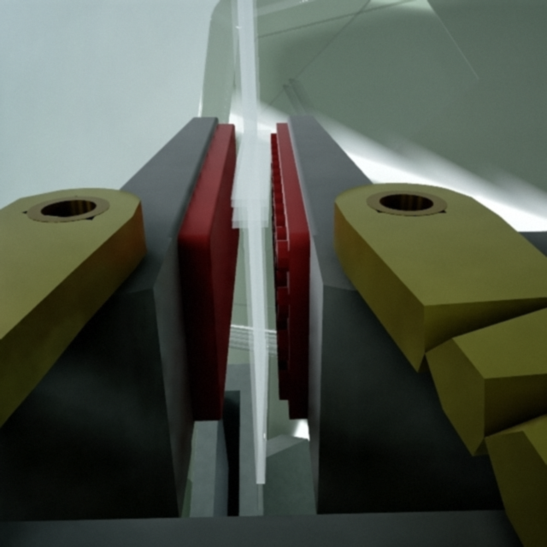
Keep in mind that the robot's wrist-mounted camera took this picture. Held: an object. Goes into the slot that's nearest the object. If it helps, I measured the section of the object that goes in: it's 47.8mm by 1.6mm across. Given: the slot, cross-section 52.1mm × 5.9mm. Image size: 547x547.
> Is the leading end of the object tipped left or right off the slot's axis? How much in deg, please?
Left, 1°

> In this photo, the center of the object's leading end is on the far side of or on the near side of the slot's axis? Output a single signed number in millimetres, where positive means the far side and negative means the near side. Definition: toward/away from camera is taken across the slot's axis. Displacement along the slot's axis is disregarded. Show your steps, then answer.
Leading end at [263, 407], slot at [227, 471]
Gap along the axis ≈ 20.1 mm
Pushed straight in, it lands at [266, 460]
Its miss has a component of 7.0 px to the far side
Scale that way ≈ 3.49 px/mm
Offset = 7.0 / 3.49 = 2.0 mm
Answer: +2.0

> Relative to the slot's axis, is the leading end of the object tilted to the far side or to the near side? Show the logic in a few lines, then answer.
If it were straight, the object would be seen about 40° from end-on
It's seen about 51° from end-on
Its rear end leans 51 - 40 = 11° to the far side, so its leading end points to the near side
Answer: Near side

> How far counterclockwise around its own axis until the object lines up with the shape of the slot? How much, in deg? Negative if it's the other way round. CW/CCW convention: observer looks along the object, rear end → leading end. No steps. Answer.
+2

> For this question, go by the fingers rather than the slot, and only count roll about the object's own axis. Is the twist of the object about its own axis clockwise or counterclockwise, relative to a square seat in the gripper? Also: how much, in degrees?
Clockwise, 1°

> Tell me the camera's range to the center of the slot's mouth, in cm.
15.2 cm

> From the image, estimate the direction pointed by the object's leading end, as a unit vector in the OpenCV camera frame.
[0.03, 0.90, 0.44]
